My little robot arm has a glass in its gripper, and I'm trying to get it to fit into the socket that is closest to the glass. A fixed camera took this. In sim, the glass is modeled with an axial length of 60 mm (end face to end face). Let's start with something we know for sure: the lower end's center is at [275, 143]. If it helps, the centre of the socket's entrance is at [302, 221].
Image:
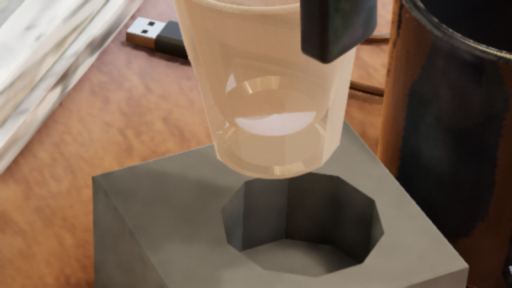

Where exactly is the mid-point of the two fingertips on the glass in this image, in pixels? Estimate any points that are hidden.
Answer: [254, 18]
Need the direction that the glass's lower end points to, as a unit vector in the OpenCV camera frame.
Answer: [0.04, 0.81, 0.58]
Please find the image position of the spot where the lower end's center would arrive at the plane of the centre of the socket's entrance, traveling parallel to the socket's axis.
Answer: [271, 221]
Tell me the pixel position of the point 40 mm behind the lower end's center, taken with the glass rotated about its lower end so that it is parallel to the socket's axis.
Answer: [282, 25]
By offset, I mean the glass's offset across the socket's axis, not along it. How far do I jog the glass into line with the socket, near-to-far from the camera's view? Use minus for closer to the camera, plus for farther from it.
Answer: +1.0 mm
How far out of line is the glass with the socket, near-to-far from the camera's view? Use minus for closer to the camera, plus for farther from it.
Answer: -1.0 mm
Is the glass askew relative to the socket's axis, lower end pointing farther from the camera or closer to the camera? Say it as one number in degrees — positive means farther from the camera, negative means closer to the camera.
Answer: -3
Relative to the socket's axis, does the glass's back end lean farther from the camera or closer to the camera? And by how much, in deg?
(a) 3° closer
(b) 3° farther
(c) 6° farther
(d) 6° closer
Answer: b
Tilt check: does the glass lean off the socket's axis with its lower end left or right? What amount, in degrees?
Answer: Right, 5°
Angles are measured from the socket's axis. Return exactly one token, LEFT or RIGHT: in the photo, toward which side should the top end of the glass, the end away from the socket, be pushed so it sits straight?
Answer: RIGHT
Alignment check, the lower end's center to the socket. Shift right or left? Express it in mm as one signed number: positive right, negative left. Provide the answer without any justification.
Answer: 9.0
